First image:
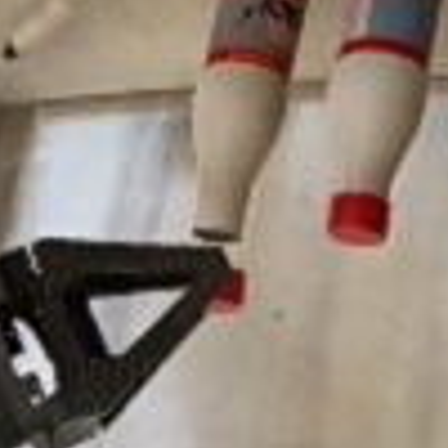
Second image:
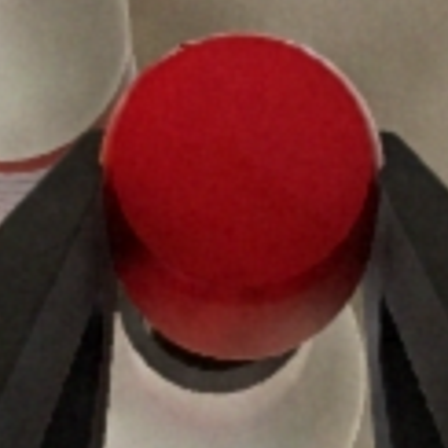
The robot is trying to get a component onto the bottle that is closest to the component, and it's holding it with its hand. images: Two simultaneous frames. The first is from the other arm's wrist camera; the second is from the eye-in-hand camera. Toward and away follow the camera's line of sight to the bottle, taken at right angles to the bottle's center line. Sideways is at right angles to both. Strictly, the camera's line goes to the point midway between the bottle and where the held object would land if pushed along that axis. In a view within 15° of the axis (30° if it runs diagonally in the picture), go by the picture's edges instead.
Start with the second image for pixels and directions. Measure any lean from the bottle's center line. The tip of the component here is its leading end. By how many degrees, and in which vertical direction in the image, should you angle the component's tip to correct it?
6° up
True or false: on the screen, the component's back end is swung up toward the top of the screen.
True
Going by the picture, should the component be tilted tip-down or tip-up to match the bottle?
tip-up
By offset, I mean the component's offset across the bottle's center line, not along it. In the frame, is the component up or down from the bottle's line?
It's up from the line in the frame.
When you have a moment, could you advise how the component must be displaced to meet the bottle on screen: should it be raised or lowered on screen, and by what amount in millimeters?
Lowered, 2.4 mm
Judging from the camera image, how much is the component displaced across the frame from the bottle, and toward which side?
2.3 mm toward the right
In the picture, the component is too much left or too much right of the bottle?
Too much right
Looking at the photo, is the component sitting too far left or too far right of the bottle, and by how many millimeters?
Too far right, 2.3 mm
